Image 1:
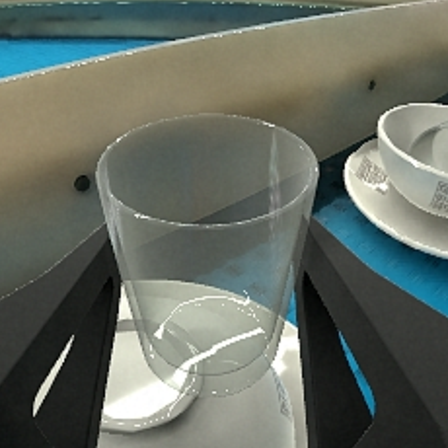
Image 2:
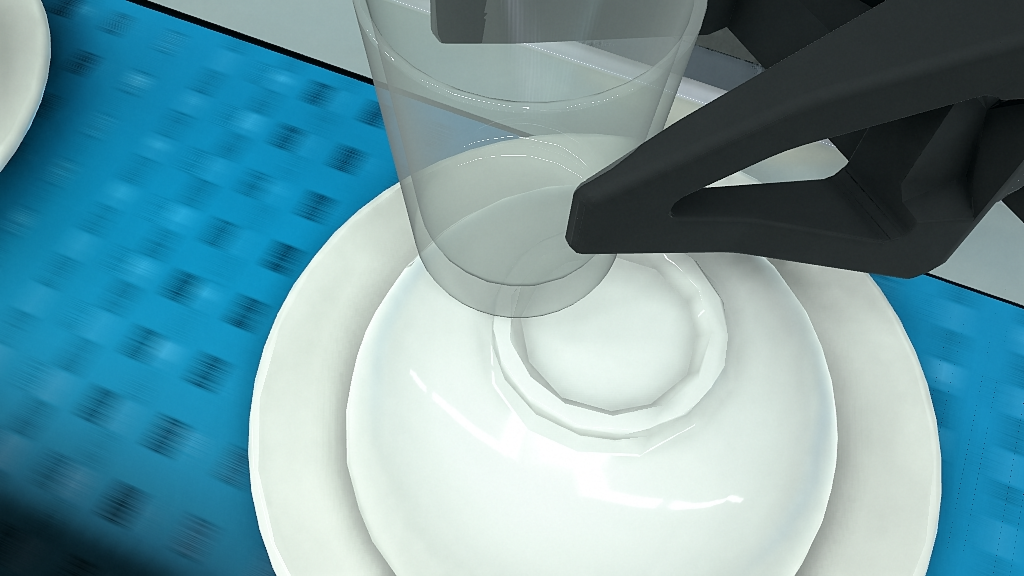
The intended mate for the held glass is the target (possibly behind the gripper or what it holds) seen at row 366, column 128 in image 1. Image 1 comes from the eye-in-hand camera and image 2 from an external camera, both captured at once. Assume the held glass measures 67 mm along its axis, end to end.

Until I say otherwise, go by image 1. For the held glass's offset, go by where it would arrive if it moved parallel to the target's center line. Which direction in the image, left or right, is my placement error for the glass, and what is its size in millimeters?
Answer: Right, 25 mm
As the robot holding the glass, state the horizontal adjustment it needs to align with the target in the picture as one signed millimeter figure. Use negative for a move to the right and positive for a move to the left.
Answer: +25 mm
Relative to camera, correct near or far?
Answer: Near
